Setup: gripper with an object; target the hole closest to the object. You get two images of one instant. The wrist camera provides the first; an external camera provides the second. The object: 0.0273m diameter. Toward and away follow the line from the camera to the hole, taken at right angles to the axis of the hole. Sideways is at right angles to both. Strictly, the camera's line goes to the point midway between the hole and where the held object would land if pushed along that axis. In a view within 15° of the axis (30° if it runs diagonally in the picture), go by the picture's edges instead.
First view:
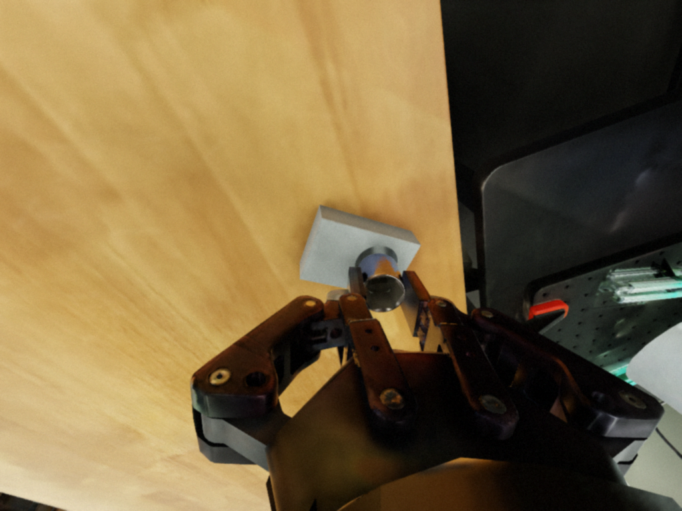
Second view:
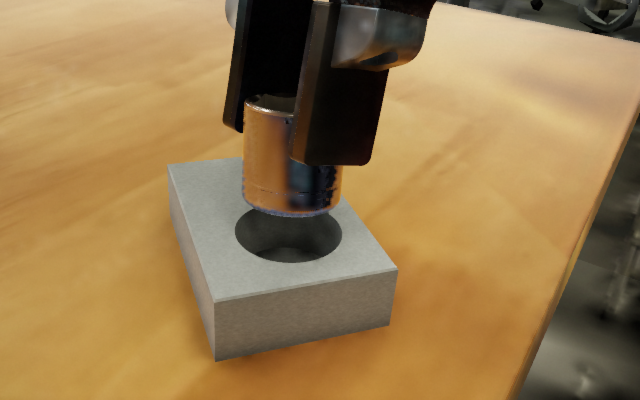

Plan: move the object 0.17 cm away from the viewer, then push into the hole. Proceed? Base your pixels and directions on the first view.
Not yet. Tilt the object's tail end 5 degrees to the right and 10 degrees away from the viewer, pivoting on its leading end. Then make that move, and slide it straight in.

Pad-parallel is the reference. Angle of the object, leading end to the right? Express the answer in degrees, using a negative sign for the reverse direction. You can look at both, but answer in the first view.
1

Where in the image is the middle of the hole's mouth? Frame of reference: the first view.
(376, 264)

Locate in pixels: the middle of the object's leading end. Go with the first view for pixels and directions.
(377, 270)

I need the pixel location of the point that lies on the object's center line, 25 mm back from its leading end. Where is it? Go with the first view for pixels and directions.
(381, 291)

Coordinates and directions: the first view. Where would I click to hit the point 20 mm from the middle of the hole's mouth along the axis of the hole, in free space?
(383, 282)

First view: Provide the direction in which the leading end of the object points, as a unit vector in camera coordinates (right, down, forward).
[0.01, -0.46, 0.89]

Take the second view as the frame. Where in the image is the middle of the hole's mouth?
(288, 230)

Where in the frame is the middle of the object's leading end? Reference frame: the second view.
(290, 201)

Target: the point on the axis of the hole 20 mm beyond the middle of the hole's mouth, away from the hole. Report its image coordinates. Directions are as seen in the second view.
(292, 167)

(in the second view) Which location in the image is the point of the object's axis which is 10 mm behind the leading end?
(292, 166)

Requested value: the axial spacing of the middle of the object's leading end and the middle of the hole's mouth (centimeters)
0.85 cm

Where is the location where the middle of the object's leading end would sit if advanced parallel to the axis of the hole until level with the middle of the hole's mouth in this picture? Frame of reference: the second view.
(289, 226)

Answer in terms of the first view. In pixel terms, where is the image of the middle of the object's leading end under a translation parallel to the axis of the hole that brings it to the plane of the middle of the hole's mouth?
(374, 262)
